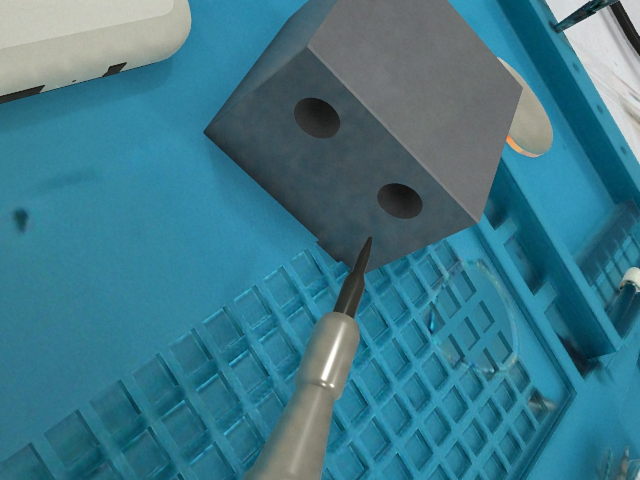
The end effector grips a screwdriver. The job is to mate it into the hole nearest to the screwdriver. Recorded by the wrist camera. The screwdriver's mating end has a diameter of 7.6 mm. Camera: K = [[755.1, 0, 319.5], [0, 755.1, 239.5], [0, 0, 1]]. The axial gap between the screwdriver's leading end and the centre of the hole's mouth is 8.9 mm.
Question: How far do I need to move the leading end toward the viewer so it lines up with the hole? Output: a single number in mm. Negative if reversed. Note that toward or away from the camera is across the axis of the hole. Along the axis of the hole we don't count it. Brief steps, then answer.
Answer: Leading end at (370, 237), hole at (399, 201)
Gap along the axis ≈ 8.9 mm
Pushed straight in, it lands at (385, 204)
Its miss has a component of 8.4 px away from the viewer
Scale that way ≈ 3.88 px/mm
Offset = 8.4 / 3.88 = 2.2 mm
Answer: 2.2
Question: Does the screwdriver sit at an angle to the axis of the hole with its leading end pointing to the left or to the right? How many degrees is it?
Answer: 4° left
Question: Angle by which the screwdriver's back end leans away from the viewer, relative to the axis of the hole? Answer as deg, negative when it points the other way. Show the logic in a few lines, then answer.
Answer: If it were straight, the screwdriver would be seen about 49° from end-on
It's seen about 54° from end-on
Its back end leans 54 - 49 = 5° away from the viewer, so its leading end points toward the viewer
Answer: 5
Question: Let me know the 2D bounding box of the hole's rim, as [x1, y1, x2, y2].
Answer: [377, 183, 422, 218]
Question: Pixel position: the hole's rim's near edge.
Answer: (406, 185)
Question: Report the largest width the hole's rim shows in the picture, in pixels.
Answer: 47
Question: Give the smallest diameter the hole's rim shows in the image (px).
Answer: 33
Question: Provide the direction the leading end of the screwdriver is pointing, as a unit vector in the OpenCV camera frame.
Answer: [0.31, -0.76, 0.57]
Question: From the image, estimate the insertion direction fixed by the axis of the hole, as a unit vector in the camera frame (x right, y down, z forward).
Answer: [0.35, -0.69, 0.64]
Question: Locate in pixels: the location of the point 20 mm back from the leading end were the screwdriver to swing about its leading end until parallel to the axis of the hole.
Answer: (331, 324)
